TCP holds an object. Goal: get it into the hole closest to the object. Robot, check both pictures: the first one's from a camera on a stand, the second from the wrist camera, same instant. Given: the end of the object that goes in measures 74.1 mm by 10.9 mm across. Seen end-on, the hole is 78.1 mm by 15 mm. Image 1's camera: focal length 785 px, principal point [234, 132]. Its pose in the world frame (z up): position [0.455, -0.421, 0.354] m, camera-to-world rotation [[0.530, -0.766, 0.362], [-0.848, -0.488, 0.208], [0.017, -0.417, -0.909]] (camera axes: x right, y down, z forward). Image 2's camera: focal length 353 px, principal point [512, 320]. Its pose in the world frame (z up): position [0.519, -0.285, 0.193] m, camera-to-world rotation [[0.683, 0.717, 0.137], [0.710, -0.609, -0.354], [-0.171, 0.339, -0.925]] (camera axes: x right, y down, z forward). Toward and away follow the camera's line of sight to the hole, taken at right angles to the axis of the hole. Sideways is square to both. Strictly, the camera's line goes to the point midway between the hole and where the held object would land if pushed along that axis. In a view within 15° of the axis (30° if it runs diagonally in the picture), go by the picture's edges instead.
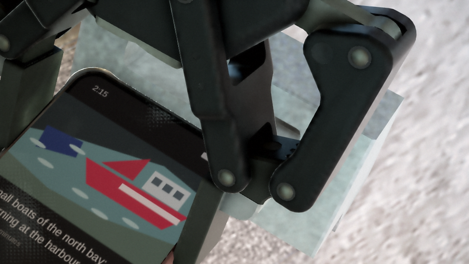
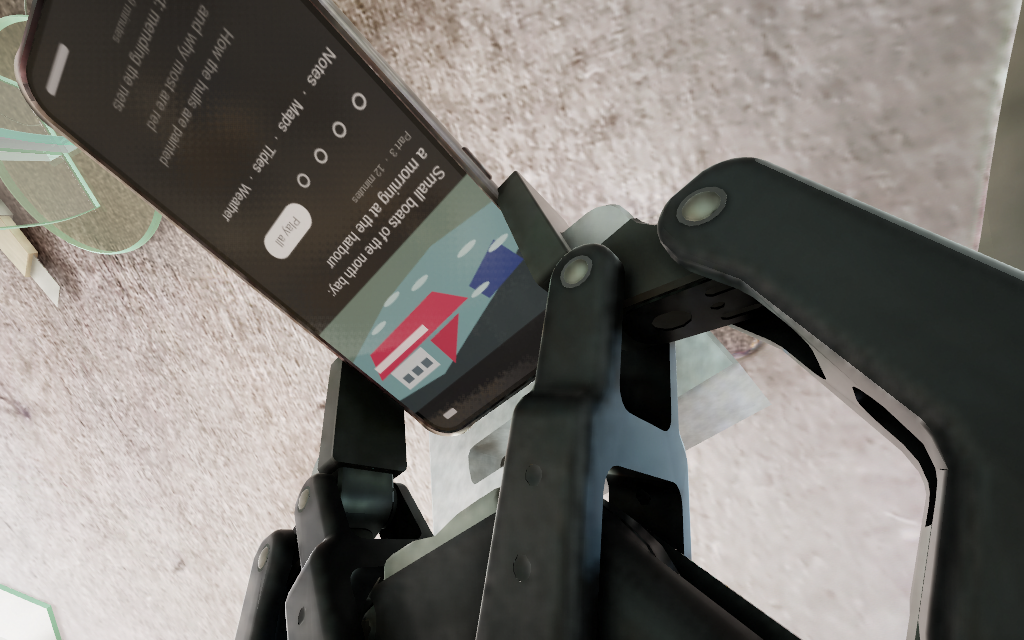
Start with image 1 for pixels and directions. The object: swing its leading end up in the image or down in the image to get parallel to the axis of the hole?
Down

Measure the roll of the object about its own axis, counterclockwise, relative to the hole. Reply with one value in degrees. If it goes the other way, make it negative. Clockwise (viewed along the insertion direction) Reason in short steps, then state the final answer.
Across its leading end, its midline runs from [101, 70] to [237, 153]
Matched to the hole, that would run from [101, 70] to [237, 152]
So it's rolled about 1° clockwise
Answer: -1

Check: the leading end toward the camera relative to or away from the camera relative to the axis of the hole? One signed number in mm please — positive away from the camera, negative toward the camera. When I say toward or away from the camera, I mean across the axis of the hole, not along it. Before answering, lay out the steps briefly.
Image 1: leading end at [168, 110], hole at [208, 97]
Image 2: leading end at [525, 385], hole at [541, 417]
Let g be the gap along the axis, d the offset away from image 1's camera, and s the offset downward in image 1
s ≈ -5.9 mm
In image 1 it looks 14.6 mm out along the axis: 0.62 g + 0.79 d + 0.01 s = 14.6
In image 2 it looks -7.3 mm across the axis (down is positive): -0.92 d + 0.38 s = -7.3
Solving: g = 16.6 mm, d = 5.5 mm
Answer: 5.5

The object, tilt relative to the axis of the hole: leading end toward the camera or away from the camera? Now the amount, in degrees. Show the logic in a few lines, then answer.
If it were straight, the object would be seen about 41° from end-on
It's seen about 64° from end-on
Its rear end leans 64 - 41 = 23° away from the camera, so its leading end points toward the camera
Answer: Toward, 23°

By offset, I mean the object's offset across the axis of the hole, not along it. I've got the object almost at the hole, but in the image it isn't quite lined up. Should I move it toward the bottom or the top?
bottom
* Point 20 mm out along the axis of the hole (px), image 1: [182, 119]
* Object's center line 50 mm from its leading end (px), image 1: [82, 211]
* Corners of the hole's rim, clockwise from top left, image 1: [129, 33], [303, 132], [290, 162], [121, 65]
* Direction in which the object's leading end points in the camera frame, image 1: [0.54, -0.70, 0.47]
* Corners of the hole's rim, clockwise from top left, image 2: [466, 450], [622, 338], [643, 373], [471, 487]
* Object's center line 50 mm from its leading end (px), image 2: [408, 276]
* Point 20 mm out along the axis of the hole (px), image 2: [503, 401]
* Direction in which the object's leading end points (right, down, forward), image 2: [0.69, 0.68, 0.26]
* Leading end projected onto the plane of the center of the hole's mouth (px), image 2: [555, 401]
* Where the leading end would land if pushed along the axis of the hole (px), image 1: [190, 92]

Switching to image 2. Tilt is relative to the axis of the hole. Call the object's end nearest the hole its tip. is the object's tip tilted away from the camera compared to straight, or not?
no

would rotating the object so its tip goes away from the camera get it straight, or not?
yes
